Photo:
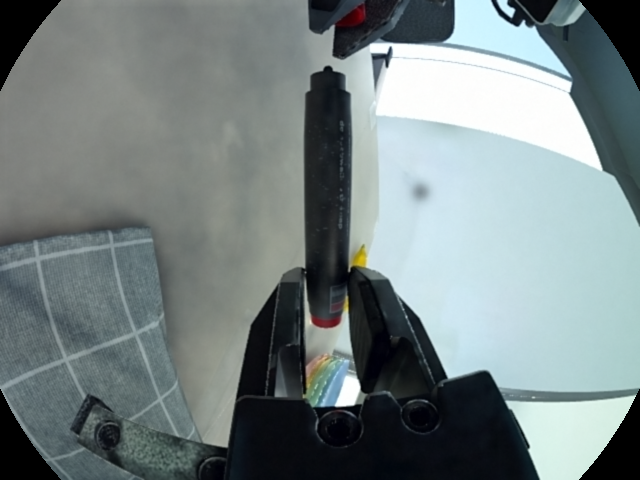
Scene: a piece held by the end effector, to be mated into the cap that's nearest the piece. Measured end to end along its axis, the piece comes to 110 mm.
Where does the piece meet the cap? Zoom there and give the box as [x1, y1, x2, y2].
[190, 0, 450, 260]
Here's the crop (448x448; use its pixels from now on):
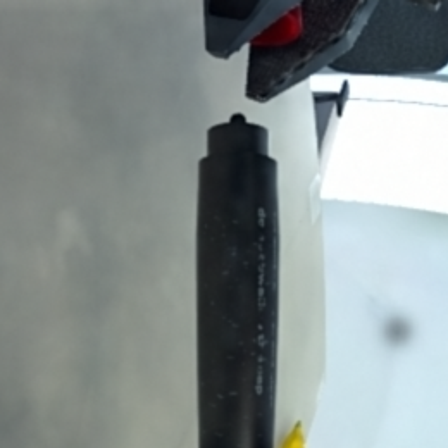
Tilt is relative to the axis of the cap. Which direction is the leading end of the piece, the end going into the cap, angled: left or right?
left
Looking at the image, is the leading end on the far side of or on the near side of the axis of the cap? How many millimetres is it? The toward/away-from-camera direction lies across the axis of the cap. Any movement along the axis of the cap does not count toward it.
3.4 mm to the far side
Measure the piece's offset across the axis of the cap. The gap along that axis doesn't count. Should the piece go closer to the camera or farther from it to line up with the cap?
Closer
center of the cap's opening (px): (261, 26)
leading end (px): (238, 113)
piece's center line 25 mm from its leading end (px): (238, 214)
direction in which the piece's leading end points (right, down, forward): [0.00, -0.96, -0.29]
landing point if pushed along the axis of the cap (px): (246, 32)
